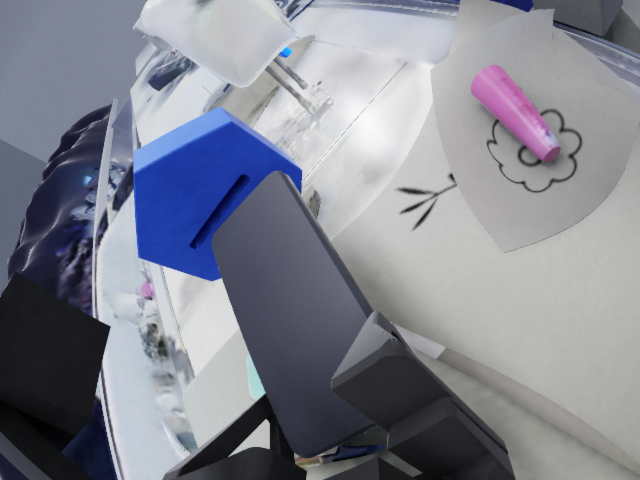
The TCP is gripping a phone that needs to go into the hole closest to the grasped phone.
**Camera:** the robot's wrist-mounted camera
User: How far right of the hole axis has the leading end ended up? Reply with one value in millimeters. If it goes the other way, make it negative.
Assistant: 19.8
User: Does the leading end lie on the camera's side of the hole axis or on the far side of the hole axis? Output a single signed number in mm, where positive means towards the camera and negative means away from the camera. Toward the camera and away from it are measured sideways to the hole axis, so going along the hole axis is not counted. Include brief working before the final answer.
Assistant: Leading end at (243, 204), hole at (218, 213)
Gap along the axis ≈ 27.7 mm
Pushed straight in, it lands at (233, 185)
Its miss has a component of 18.9 px towards the camera
Scale that way ≈ 1.06 px/mm
Offset = 18.9 / 1.06 = 17.8 mm
=> 17.8
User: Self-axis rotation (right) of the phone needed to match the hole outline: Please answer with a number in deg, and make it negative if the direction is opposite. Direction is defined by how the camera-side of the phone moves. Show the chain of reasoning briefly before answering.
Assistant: Across its leading end, its midline runs from (216, 235) to (275, 171)
Matched to the hole, that would run from (216, 235) to (274, 171)
So it's rolled about 1° right
=> -1
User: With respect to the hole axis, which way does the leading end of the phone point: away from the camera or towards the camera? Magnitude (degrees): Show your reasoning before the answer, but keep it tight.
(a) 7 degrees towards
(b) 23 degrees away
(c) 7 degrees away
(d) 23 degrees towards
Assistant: If it were straight, the phone would be seen about 38° from end-on
It's seen about 45° from end-on
Its tail end leans 45 - 38 = 7° away from the camera, so its leading end points towards the camera
=> a
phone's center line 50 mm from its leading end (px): (268, 259)
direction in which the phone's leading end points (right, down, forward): [-0.43, -0.71, 0.55]
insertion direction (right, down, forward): [-0.46, -0.61, 0.65]
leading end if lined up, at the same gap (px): (227, 234)
